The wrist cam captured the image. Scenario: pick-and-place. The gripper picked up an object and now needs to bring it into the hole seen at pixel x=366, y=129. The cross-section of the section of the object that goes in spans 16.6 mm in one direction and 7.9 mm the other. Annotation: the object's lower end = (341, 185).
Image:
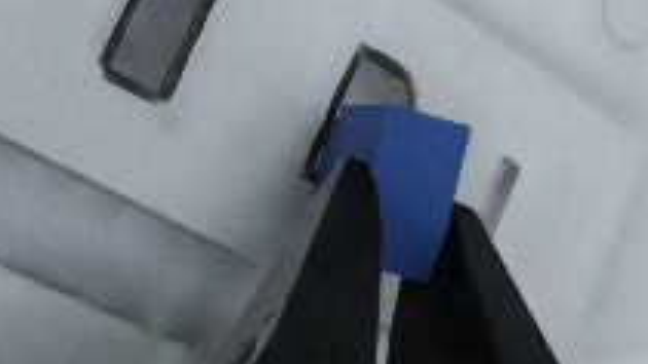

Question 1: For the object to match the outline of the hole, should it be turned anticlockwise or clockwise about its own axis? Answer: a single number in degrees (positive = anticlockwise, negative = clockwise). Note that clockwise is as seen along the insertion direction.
-12
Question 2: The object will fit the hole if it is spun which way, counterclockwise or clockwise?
clockwise
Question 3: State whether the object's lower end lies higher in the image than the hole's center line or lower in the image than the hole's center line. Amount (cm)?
0.88 cm lower
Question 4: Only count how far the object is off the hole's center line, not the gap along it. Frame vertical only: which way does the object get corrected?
Toward the top
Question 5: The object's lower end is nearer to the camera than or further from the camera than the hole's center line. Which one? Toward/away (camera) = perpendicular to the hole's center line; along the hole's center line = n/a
nearer
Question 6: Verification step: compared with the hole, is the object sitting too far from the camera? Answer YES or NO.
NO
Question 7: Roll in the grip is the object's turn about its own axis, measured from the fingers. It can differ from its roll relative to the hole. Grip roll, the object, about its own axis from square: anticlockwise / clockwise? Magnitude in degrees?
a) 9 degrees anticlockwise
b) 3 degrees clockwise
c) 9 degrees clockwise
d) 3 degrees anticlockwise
a
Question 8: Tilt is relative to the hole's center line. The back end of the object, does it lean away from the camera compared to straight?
No
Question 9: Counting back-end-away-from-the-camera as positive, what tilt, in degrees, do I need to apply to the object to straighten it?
11 degrees
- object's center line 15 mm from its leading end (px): (379, 190)
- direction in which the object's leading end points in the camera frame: [-0.32, -0.03, 0.95]
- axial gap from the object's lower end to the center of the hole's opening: 0.36 cm
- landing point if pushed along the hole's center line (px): (328, 183)
